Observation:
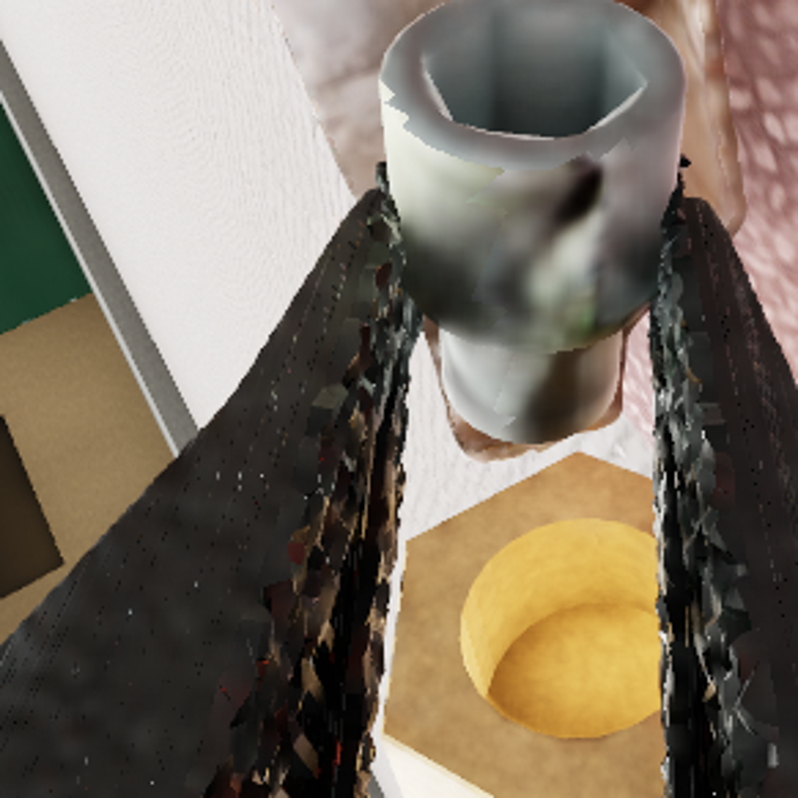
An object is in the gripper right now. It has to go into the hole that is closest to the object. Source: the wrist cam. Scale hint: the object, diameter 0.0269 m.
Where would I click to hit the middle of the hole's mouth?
(579, 619)
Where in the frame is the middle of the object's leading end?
(530, 375)
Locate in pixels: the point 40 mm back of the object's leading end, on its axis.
(532, 88)
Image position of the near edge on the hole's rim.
(602, 735)
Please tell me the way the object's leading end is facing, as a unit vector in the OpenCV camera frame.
[0.01, 0.77, 0.64]
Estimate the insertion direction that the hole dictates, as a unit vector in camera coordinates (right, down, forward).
[0.16, 0.82, 0.56]
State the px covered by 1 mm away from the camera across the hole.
6.9
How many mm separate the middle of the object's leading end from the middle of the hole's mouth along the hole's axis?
42.5 mm
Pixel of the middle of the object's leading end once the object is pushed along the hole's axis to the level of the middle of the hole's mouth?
(576, 603)
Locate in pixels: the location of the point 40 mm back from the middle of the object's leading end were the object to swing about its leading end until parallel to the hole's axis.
(468, 68)
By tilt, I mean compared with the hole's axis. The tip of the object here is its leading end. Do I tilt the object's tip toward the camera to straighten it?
Yes.
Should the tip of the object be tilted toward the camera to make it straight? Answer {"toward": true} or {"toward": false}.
{"toward": true}
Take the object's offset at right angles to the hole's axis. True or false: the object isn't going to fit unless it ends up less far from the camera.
True
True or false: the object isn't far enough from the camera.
False
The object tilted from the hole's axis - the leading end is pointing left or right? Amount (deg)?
left, 8°
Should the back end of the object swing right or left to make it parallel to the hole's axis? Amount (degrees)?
left, 8°
